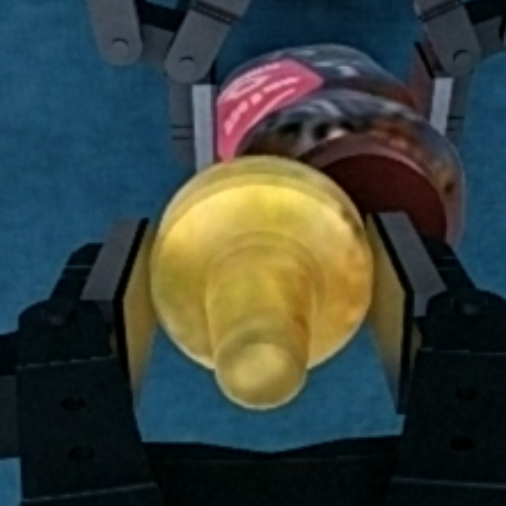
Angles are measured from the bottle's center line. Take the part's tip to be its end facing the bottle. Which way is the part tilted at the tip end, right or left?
Right
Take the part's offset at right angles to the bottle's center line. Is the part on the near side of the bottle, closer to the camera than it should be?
Yes
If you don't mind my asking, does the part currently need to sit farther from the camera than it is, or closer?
farther
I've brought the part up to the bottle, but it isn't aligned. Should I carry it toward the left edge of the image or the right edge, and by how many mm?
The right edge, 21.6 mm
